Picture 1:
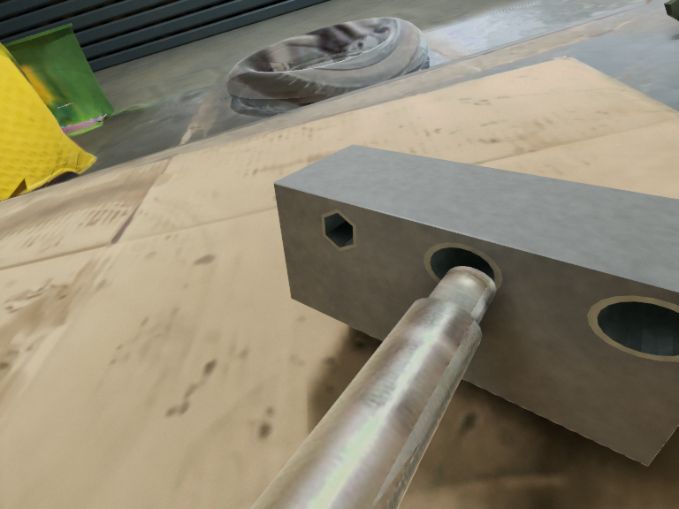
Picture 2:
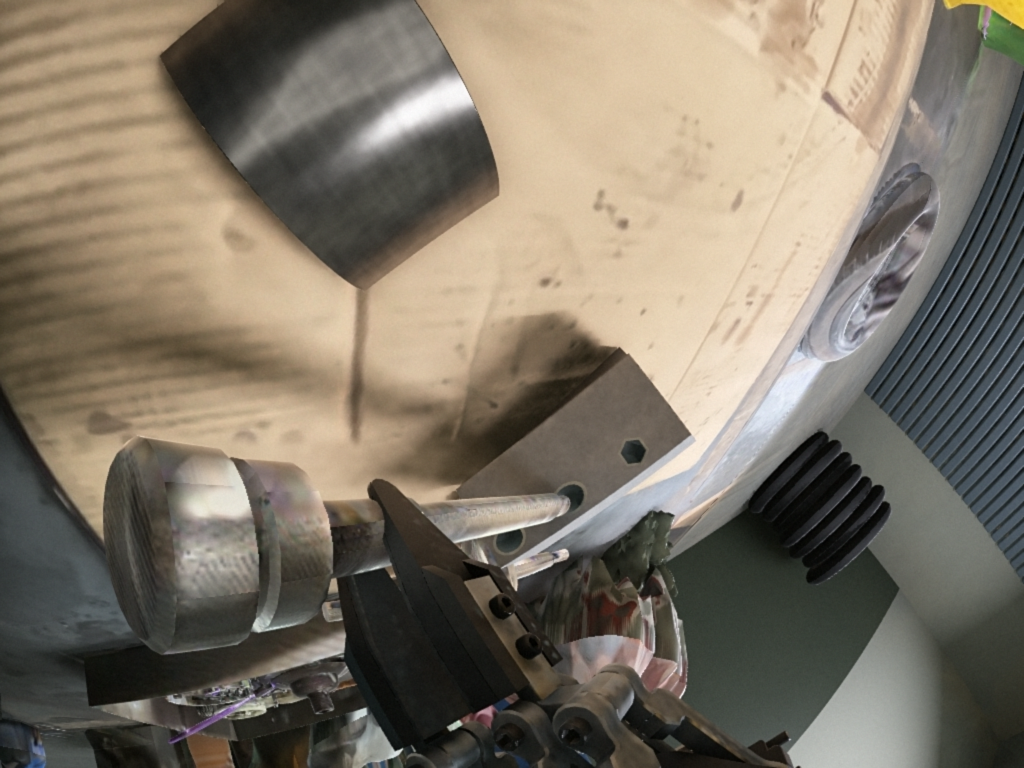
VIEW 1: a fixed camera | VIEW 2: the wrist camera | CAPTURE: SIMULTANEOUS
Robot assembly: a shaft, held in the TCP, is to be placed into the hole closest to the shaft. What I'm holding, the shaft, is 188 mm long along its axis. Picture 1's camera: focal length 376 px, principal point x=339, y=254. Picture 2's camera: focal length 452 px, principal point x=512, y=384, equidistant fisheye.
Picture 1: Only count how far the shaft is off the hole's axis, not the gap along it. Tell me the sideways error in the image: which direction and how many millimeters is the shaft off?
Right, 3.8 mm

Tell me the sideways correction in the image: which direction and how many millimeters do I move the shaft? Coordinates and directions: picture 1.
Left, 3.8 mm

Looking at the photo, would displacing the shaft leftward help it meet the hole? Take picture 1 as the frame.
Yes

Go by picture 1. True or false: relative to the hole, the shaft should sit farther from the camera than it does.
True

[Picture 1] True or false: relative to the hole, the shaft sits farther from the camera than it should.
False

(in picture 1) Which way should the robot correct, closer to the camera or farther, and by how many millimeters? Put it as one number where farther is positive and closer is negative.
+2.4 mm
